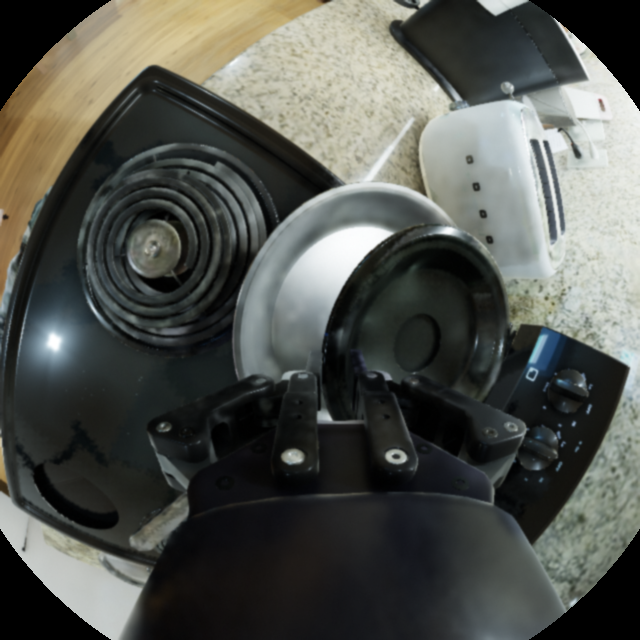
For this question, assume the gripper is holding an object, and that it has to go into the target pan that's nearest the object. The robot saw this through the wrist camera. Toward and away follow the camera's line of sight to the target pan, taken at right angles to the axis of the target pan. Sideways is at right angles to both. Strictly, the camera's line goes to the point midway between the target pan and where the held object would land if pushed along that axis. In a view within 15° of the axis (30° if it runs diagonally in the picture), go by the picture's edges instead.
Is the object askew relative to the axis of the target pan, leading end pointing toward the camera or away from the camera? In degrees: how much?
6° away
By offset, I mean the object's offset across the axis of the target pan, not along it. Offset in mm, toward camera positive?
17.6 mm
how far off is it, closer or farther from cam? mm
closer, 17.6 mm
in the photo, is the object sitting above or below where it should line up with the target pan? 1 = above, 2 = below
1
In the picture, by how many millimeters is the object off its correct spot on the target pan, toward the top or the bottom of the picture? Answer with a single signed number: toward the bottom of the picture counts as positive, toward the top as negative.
-4.4 mm
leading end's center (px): [415, 342]
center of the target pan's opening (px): [388, 335]
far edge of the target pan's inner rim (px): [459, 368]
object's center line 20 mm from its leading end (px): [429, 349]
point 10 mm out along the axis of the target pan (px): [393, 337]
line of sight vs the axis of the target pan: 41°
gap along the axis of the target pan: 57.2 mm
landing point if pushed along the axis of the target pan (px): [378, 325]
